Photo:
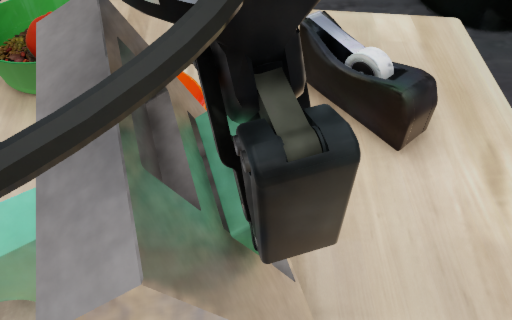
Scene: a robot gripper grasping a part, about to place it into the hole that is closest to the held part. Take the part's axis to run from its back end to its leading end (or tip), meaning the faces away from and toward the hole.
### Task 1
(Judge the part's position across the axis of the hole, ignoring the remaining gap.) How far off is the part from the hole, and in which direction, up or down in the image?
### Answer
5 mm down
